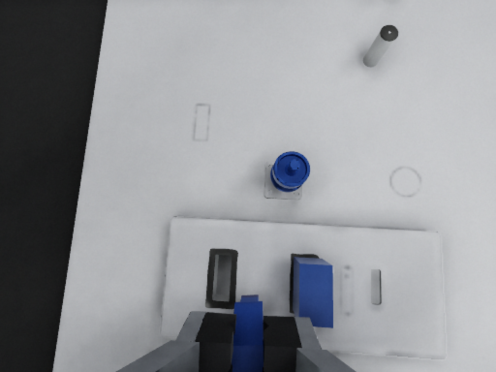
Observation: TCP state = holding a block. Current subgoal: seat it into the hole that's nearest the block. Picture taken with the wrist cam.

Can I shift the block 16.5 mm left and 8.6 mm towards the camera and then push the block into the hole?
No. Tilt the block's back end 5° towards the camera, pivoting on its leading end. Turn it 6° clockwise, as seen from its back end. Then make that move, and push it straight in.

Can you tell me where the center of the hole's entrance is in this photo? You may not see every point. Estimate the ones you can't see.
[221, 278]

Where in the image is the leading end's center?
[251, 319]

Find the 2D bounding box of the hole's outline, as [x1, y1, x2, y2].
[211, 254, 232, 302]

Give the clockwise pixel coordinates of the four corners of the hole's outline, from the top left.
[214, 254], [232, 255], [229, 302], [211, 301]

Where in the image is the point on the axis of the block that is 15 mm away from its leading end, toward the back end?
[249, 341]

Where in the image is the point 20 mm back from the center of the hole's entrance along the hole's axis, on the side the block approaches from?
[213, 290]

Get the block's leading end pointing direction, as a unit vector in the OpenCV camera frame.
[0.05, 0.05, 1.00]

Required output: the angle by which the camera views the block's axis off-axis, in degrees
25

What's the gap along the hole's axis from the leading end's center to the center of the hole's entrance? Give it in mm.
Unclear when looking along the axis: about 3 to 16 mm. A side view would settle it.

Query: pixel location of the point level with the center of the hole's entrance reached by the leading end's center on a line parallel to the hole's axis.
[251, 311]
